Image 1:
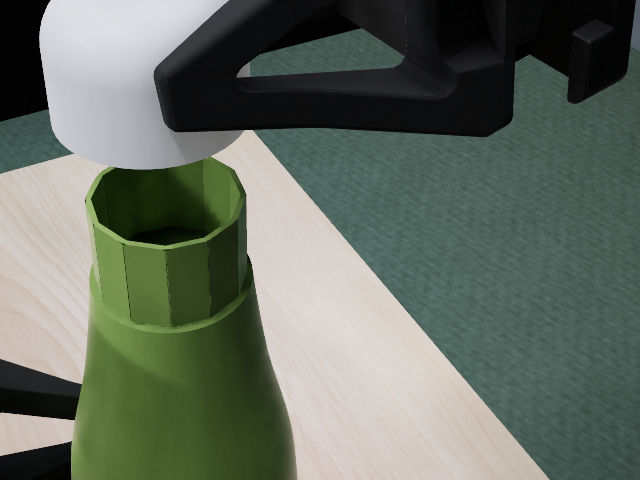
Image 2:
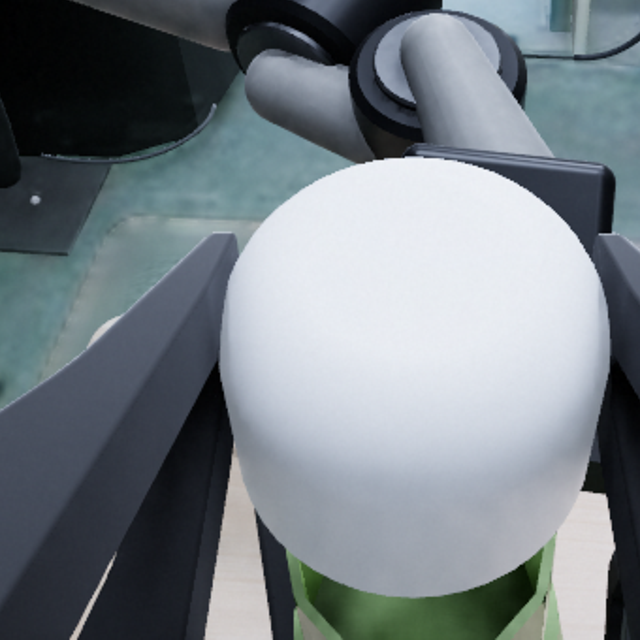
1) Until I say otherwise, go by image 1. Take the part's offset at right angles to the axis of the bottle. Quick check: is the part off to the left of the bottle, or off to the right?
It's off to the left.
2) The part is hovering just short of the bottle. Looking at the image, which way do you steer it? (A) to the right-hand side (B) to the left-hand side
A
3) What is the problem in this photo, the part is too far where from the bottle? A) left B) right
A
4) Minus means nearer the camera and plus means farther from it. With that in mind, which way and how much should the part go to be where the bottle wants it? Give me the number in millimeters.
+1 mm
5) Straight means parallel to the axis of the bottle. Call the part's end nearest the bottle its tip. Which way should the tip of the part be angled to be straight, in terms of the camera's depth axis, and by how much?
Away from the camera, 3°
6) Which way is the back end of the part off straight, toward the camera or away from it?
Away from the camera, by 3°.
